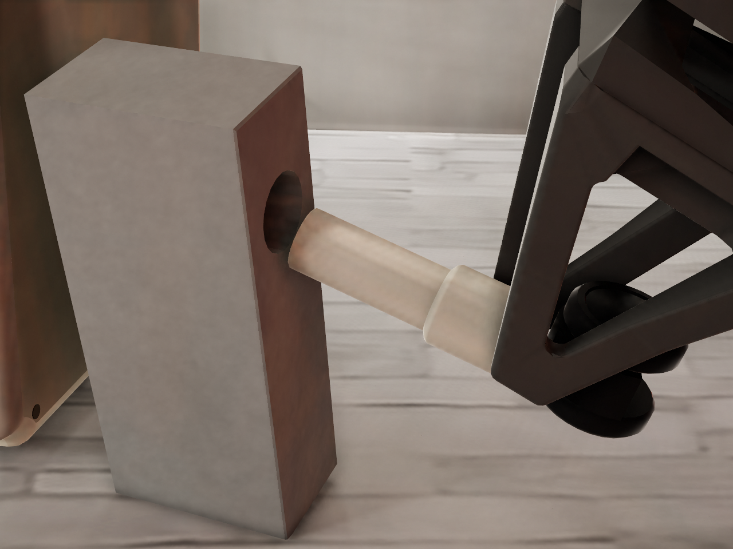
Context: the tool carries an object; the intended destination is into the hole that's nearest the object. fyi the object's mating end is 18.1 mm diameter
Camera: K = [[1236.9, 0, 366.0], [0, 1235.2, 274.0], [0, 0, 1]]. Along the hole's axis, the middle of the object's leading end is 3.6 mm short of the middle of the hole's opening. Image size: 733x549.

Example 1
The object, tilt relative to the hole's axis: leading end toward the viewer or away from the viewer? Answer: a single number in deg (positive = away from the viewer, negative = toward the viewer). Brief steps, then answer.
If it were straight, the object would be seen about 66° from end-on
It's seen about 77° from end-on
Its back end leans 77 - 66 = 11° away from the viewer, so its leading end points toward the viewer
Final answer: -11
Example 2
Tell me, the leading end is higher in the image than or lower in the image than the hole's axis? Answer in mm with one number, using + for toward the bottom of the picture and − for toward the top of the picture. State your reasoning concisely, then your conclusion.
Leading end at (302, 237), hole at (283, 212)
Gap along the axis ≈ 3.6 mm
Pushed straight in, it lands at (289, 234)
Its miss has a component of 21.0 px toward the bottom of the picture
Scale that way ≈ 4.2 px/mm
Offset = 21.0 / 4.2 = 5.0 mm
Final answer: 5.0
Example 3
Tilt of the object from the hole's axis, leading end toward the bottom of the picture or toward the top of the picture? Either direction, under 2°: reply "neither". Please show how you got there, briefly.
Leading end at (302, 237)
50 mm back along its center line: (493, 326)
If it were straight, that would be at (502, 276)
The difference has a component of 51.6 px toward the bottom of the picture
At about 4.37 px/mm, that's 51.6 / 4.37 = 11.8 mm
Its back end leans asin(11.8 / 50) = 14° that way, so its leading end points toward the top of the picture
Final answer: up
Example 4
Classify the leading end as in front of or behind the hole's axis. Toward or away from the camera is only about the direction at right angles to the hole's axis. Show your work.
Leading end at (302, 237), hole at (283, 212)
Gap along the axis ≈ 3.6 mm
Pushed straight in, it lands at (289, 234)
Its miss has a component of 9.8 px away from the viewer
Scale that way ≈ 1.77 px/mm
Offset = 9.8 / 1.77 = 5.5 mm
Final answer: behind
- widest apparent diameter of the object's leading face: 65 px
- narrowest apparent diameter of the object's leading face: 14 px
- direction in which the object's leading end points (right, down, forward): [-0.89, -0.42, 0.16]
